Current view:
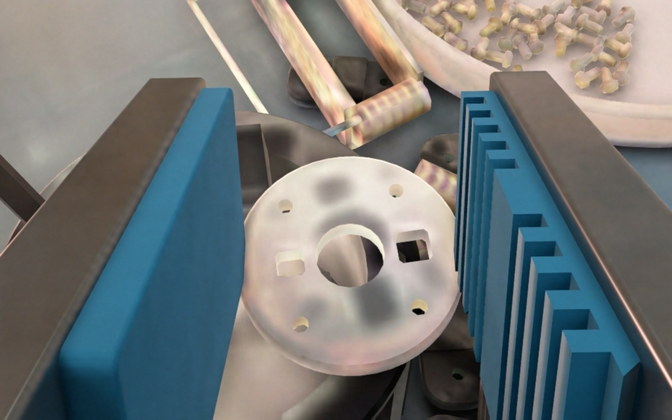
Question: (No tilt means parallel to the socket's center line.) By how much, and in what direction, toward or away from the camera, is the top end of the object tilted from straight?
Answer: 5° toward the camera
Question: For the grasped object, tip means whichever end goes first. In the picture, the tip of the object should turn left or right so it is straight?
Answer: left
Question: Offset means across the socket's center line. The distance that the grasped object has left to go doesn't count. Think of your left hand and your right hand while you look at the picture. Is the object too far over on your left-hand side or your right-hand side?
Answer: It's too far over on the right-hand side.
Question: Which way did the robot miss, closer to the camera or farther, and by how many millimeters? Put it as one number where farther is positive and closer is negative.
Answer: -3.2 mm
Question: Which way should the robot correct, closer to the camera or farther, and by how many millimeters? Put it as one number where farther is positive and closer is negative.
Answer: +3.2 mm
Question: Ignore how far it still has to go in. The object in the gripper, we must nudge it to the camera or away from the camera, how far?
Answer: Away from the camera, 3.2 mm.
